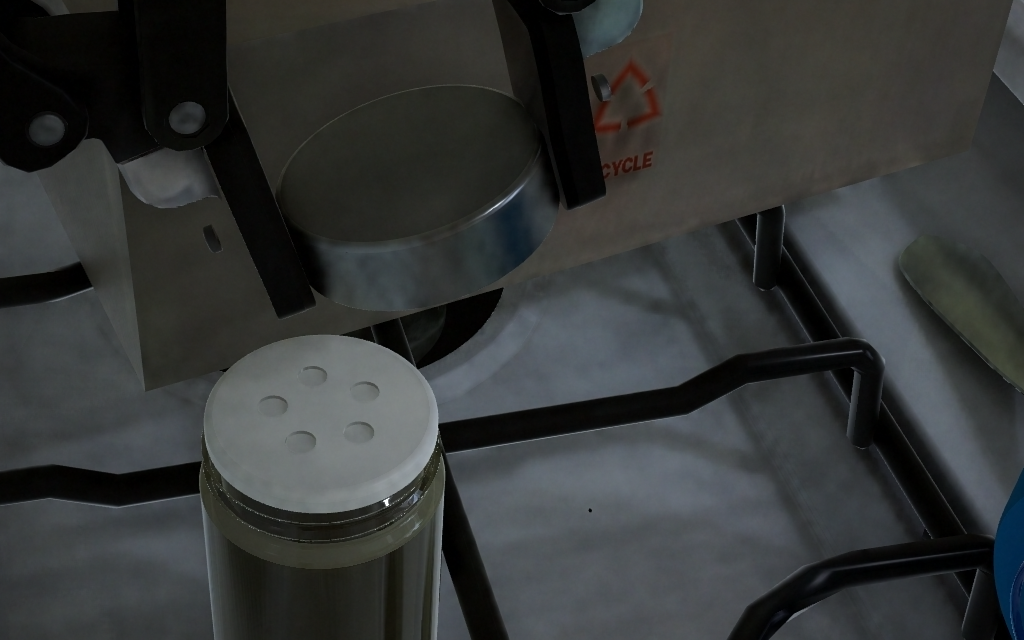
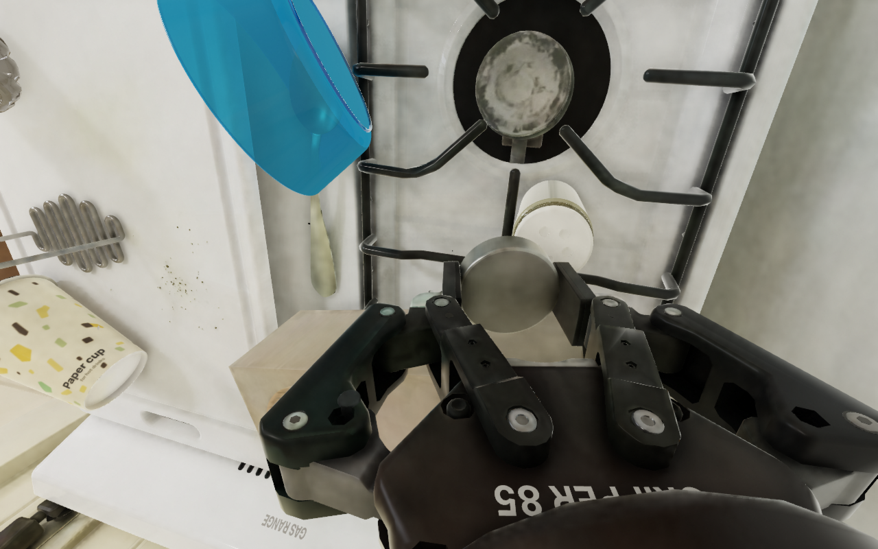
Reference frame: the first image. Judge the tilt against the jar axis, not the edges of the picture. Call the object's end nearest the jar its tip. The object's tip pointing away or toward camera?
toward

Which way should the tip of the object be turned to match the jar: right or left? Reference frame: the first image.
Left

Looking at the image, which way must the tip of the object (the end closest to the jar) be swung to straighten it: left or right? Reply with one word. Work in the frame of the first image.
left

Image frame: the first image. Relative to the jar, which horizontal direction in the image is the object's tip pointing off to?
Right

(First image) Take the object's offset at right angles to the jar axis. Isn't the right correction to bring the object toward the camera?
Yes

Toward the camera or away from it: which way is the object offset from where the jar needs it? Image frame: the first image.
Away

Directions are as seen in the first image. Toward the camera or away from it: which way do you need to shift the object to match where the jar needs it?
Toward

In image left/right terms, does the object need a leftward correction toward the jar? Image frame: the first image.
Yes

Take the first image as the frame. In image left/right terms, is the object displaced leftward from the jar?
No

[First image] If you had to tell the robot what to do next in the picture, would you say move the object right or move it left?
I'd say move it left.
